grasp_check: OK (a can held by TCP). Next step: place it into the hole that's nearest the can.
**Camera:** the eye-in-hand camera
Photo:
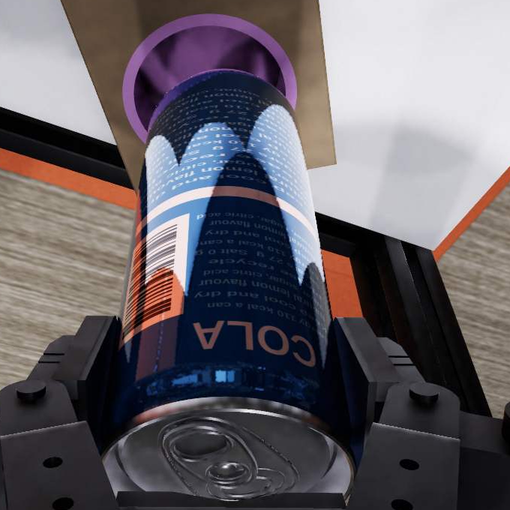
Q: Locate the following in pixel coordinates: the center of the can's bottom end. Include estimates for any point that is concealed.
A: [223, 128]
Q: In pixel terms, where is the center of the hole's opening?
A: [209, 99]
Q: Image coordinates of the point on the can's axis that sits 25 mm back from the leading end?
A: [224, 169]
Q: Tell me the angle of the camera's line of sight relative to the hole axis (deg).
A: 30
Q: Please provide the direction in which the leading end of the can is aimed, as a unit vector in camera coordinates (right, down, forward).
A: [0.00, -0.67, 0.74]
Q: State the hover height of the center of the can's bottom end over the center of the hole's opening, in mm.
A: 11.7
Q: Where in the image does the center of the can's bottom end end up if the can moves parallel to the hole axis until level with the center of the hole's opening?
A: [223, 111]
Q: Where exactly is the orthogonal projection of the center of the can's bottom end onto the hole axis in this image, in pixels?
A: [209, 116]
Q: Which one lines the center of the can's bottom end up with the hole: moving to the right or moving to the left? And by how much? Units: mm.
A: 4.8 mm left
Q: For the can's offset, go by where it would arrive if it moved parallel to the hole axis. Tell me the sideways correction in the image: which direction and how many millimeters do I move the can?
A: Left, 4.8 mm
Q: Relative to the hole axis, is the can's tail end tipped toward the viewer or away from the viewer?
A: toward
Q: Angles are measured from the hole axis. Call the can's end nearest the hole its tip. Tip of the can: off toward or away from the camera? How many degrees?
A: Away, 2°
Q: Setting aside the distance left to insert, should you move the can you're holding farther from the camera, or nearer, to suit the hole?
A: Nearer
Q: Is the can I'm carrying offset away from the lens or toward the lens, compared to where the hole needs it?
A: It's offset away from the lens.
